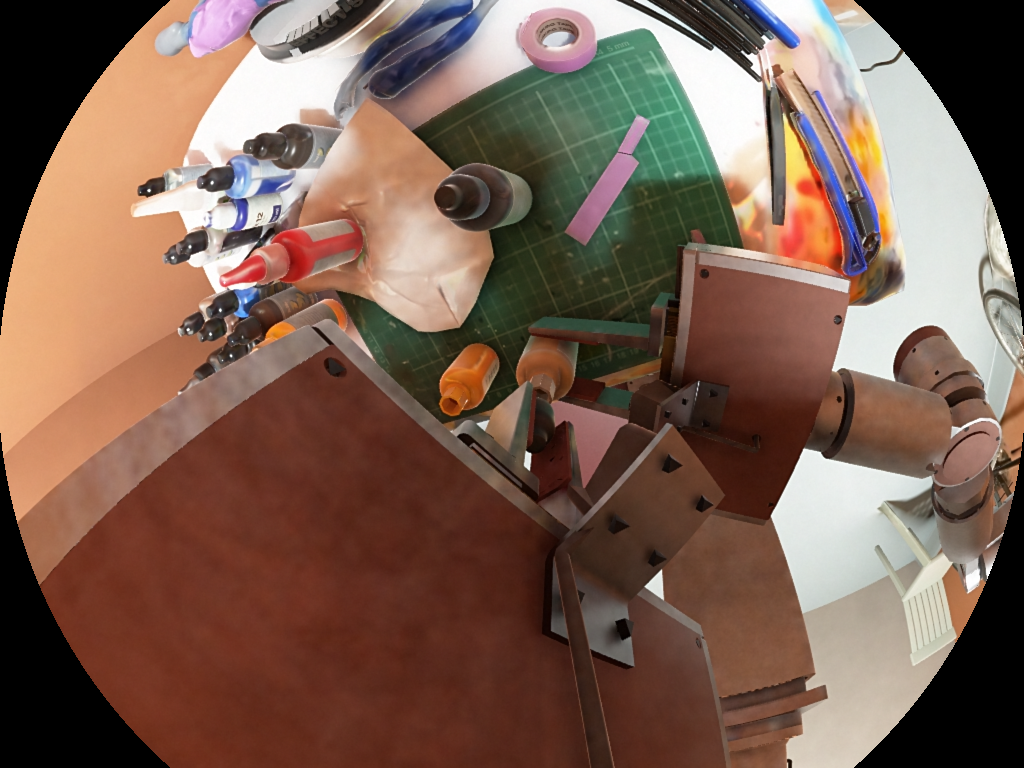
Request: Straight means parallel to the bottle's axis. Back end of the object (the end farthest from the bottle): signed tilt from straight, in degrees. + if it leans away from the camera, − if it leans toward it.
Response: -10°
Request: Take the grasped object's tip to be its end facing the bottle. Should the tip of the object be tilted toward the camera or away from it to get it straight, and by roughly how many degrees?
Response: Toward the camera, 10°
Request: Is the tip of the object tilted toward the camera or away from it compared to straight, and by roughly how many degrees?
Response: Away from the camera, 10°
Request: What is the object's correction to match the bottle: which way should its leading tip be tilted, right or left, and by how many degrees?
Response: Right, 7 degrees
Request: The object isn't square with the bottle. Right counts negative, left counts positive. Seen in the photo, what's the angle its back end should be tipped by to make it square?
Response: 7°
